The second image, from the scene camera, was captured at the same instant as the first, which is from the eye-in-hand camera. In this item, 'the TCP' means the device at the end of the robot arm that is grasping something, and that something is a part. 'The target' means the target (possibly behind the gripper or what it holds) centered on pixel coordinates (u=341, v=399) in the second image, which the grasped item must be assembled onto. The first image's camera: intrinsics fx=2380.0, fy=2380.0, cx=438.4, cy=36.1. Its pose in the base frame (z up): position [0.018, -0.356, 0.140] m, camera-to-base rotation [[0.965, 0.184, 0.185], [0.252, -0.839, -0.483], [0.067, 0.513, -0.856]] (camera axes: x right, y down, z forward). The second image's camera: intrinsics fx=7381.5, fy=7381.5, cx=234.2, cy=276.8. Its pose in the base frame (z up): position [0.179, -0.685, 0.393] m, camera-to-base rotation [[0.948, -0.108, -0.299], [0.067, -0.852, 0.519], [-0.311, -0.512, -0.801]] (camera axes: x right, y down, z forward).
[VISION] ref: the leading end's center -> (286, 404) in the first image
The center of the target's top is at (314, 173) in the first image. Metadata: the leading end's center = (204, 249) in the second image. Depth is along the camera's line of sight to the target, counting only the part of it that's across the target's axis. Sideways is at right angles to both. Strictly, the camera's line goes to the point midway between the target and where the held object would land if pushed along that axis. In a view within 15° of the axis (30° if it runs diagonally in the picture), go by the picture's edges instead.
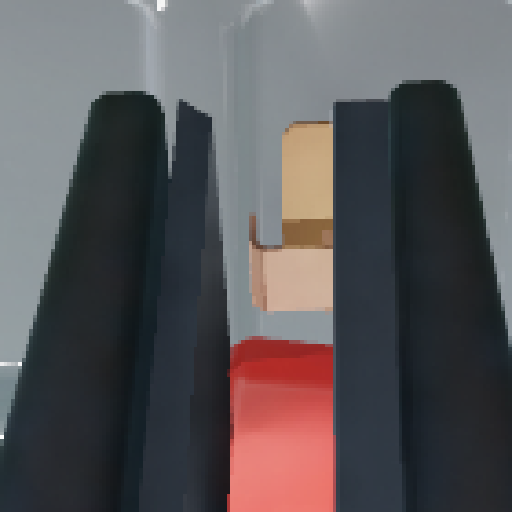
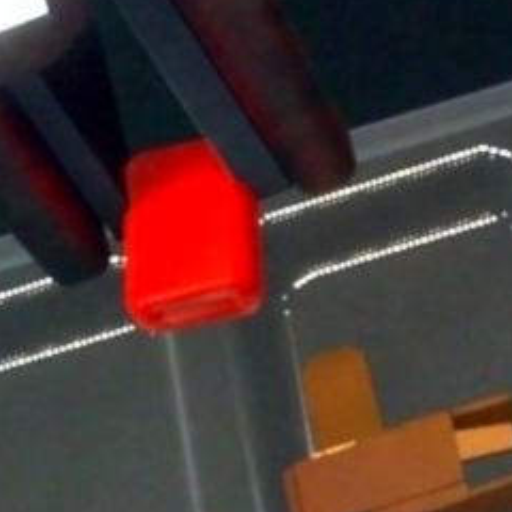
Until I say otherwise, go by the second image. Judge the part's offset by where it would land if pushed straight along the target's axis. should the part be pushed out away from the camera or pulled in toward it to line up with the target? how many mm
pushed out away from the camera, 1 mm
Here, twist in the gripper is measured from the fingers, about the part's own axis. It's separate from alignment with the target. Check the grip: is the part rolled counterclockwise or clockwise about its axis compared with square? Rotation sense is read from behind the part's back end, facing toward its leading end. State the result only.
Clockwise
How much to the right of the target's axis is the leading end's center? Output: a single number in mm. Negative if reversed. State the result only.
-2
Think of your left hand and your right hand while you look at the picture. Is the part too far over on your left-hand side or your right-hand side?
It's too far over on the left-hand side.
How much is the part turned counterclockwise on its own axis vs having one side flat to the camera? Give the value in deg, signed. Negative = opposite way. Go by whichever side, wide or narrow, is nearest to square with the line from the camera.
-27
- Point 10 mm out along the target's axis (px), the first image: (317, 260)
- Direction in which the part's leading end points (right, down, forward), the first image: [-0.04, -0.53, 0.85]
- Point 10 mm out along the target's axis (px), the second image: (294, 321)
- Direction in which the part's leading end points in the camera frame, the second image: [0.33, 0.49, 0.81]
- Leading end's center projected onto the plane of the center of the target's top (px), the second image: (314, 429)
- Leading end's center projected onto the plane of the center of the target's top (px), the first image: (283, 192)
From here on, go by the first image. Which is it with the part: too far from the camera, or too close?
Too far from the camera, 2 mm.
